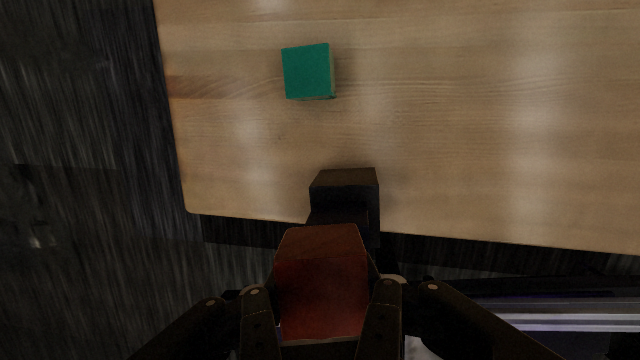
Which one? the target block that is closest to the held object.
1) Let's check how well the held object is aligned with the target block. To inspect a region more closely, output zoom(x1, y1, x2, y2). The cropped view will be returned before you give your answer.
zoom(270, 200, 430, 360)
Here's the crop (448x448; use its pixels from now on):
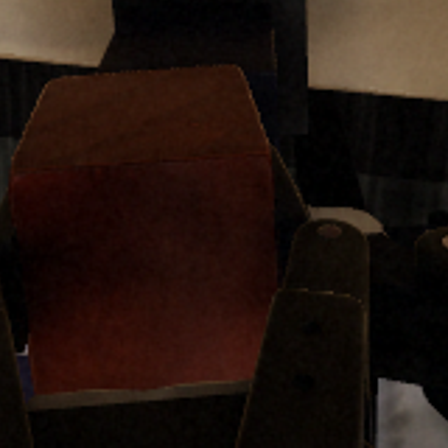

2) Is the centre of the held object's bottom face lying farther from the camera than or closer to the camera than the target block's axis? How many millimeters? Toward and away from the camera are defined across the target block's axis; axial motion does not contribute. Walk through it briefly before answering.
Leading end at (151, 160), target block at (188, 153)
Gap along the axis ≈ 9.1 mm
Pushed straight on, it lands at (156, 141)
Its miss has a component of 4.7 px closer to the camera
Scale that way ≈ 3.11 px/mm
Offset = 4.7 / 3.11 = 1.5 mm
Final answer: 1.5 mm closer

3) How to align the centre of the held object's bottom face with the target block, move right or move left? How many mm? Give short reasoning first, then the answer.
Leading end at (151, 160), target block at (188, 153)
Gap along the axis ≈ 9.1 mm
Pushed straight on, it lands at (156, 141)
Its miss has a component of 33.7 px left
Scale that way ≈ 3.63 px/mm
Offset = 33.7 / 3.63 = 9.3 mm
Final answer: 9.3 mm right

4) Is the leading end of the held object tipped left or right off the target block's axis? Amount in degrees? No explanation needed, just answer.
7° left

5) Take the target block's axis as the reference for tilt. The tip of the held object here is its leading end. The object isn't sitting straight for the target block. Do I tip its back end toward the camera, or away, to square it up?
Away

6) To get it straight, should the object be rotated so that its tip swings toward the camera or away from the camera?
Toward the camera

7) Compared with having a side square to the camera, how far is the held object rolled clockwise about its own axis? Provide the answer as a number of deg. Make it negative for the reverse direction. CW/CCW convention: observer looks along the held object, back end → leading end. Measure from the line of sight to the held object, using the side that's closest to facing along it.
-5

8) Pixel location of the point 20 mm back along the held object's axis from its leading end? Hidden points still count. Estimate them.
(151, 201)

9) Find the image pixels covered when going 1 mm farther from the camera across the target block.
3.1

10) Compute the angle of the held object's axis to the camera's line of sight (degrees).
27

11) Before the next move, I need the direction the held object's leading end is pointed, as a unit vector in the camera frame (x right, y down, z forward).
[0.02, -0.15, 0.99]

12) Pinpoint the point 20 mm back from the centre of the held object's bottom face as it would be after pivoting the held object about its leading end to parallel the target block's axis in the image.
(139, 211)

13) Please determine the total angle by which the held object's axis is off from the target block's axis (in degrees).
11
